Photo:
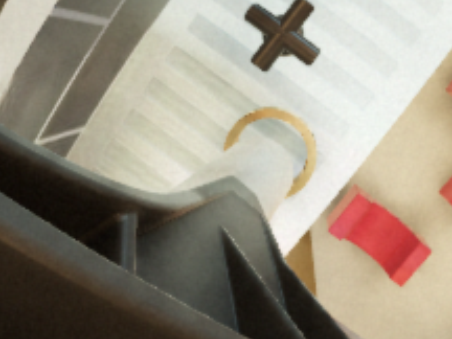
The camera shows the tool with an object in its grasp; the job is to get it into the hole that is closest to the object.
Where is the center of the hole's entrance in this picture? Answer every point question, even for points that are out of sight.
[269, 155]
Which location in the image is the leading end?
[258, 171]
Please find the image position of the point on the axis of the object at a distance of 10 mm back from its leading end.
[252, 178]
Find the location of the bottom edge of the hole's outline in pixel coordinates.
[269, 192]
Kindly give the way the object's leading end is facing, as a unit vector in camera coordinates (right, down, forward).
[0.27, -0.26, 0.93]
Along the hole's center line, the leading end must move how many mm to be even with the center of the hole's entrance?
Hard to tell when looking along the axis: about 0 to 18 mm. A side view would settle it.
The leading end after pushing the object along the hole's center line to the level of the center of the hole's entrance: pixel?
[261, 165]
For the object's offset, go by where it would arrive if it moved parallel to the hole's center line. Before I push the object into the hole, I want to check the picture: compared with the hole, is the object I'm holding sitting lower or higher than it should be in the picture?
lower
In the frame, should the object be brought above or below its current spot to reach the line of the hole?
Above
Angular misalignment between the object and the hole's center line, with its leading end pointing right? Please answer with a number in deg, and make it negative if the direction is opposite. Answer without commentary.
8
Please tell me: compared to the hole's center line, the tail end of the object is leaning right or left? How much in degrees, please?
8° left
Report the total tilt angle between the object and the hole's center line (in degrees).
9
